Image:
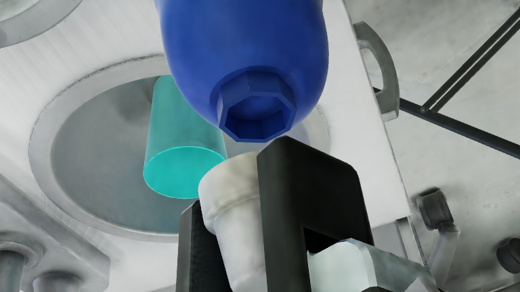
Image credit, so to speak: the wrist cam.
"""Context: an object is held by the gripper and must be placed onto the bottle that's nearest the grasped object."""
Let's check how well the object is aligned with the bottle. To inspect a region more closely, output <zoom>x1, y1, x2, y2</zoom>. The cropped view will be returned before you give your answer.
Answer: <zoom>140, 0, 400, 260</zoom>
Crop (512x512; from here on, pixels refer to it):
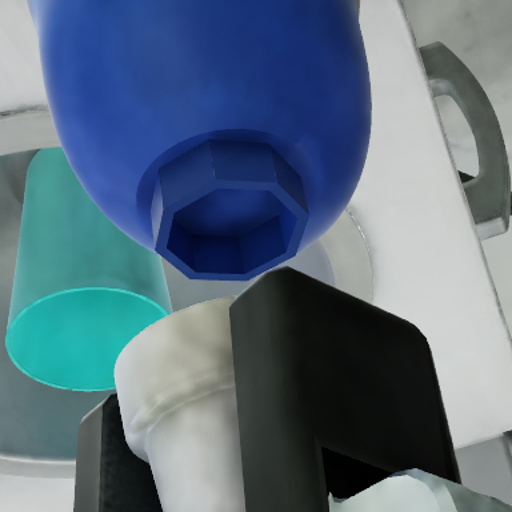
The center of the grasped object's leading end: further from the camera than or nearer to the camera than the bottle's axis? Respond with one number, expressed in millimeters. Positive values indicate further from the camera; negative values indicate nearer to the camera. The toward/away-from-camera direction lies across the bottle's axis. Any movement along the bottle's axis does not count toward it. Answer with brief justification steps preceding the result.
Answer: Leading end at (224, 351), bottle at (231, 233)
Gap along the axis ≈ 21.0 mm
Pushed straight on, it lands at (206, 212)
Its miss has a component of 24.0 px nearer to the camera
Scale that way ≈ 5.53 px/mm
Offset = 24.0 / 5.53 = 4.3 mm
Answer: -4.3
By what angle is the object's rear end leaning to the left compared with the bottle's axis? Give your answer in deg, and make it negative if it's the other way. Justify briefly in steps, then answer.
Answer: Leading end at (224, 351)
10 mm back along its center line: (245, 433)
If it were straight, that would be at (235, 427)
The difference has a component of 9.0 px to the right
At about 9.55 px/mm, that's 9.0 / 9.55 = 0.9 mm
Its rear end leans asin(0.9 / 10) = 5° that way, so its leading end points to the left
Answer: -5
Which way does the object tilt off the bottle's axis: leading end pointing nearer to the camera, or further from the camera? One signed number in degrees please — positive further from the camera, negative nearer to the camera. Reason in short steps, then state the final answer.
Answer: Leading end at (224, 351)
10 mm back along its center line: (245, 433)
If it were straight, that would be at (235, 427)
The difference has a component of 8.5 px further from the camera
At about 5.14 px/mm, that's 8.5 / 5.14 = 1.7 mm
Its rear end leans asin(1.7 / 10) = 10° that way, so its leading end points nearer to the camera
Answer: -10
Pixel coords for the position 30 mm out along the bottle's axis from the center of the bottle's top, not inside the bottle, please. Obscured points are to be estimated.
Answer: (262, 437)
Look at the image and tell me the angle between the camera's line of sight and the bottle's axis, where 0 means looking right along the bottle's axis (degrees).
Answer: 48
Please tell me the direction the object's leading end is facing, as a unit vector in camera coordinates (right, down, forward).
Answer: [-0.22, -0.84, 0.50]
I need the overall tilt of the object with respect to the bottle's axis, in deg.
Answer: 11
